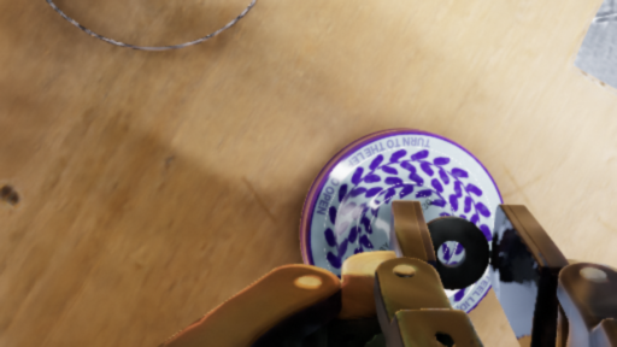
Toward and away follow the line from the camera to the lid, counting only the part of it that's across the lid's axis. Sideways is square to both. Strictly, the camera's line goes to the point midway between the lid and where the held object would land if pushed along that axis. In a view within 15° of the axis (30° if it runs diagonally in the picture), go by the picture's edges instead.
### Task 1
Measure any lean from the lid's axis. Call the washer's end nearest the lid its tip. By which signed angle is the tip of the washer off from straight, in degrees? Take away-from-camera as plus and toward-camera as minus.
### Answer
+7°
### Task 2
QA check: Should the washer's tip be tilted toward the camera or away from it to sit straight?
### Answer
The tip should be tilted 7° toward the camera.
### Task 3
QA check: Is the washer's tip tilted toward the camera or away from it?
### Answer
The tip is tilted 7° away from the camera.
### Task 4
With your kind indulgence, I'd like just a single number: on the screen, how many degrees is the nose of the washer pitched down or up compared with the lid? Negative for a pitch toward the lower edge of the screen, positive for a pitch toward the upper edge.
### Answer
+11°
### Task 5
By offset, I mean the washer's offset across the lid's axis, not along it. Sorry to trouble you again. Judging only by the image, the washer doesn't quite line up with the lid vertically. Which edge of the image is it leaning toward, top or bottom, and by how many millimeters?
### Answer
Top, 1 mm
